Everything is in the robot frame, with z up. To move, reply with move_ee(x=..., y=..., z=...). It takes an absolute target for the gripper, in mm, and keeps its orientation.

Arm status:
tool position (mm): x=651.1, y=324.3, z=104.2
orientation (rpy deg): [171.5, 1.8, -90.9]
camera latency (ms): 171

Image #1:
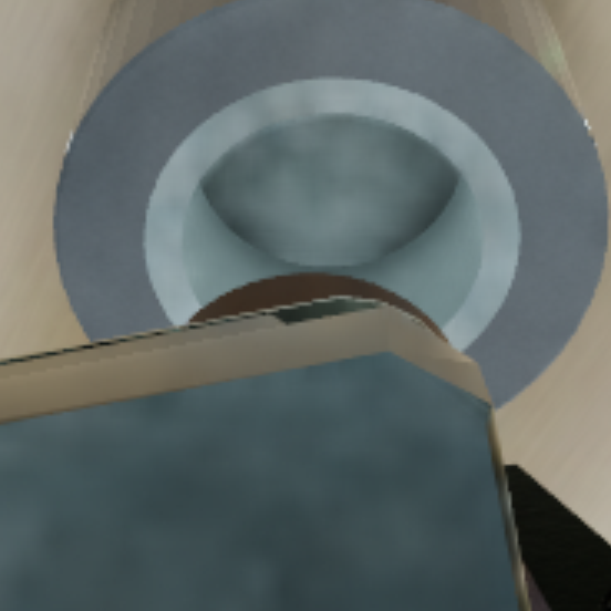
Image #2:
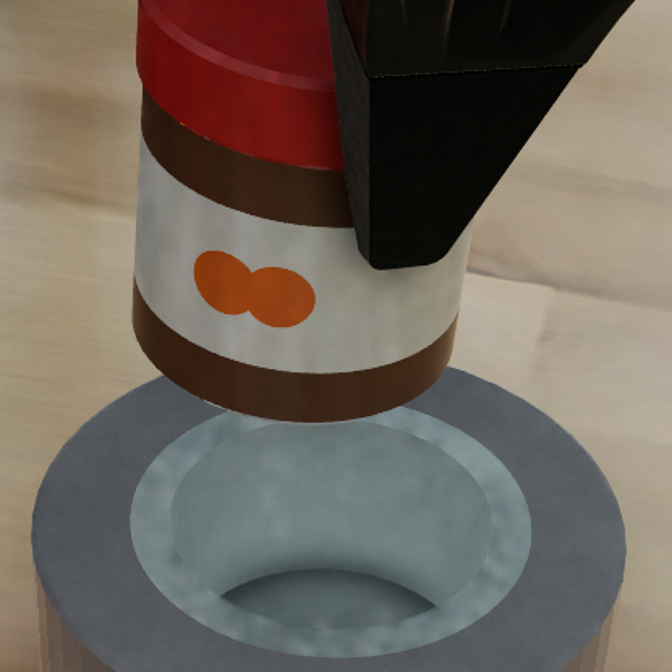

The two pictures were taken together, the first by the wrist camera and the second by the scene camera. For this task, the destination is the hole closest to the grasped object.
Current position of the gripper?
x=651.1, y=324.3, z=104.2
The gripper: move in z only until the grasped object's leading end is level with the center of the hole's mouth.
move_ee(x=651.1, y=324.3, z=73.2)
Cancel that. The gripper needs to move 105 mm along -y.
move_ee(x=651.1, y=219.3, z=104.2)
